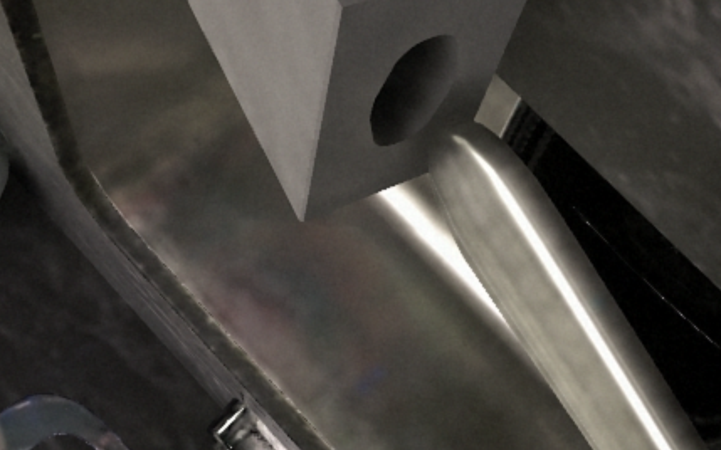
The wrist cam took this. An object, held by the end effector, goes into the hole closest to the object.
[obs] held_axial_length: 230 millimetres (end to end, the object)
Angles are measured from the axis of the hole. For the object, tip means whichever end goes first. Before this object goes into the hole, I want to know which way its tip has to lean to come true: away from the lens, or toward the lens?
Away from the lens
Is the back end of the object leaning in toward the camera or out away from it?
away
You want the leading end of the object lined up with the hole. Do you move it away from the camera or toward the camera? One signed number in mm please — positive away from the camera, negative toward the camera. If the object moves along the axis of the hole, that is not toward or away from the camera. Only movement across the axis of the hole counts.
-8.7
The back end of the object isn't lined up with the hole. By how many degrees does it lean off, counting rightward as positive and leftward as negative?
+3°
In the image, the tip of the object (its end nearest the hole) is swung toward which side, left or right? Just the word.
left
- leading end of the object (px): [438, 129]
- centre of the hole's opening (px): [413, 94]
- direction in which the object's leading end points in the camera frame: [-0.54, -0.80, 0.27]
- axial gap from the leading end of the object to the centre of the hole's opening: 1.7 mm
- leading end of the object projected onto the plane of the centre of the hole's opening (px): [431, 117]
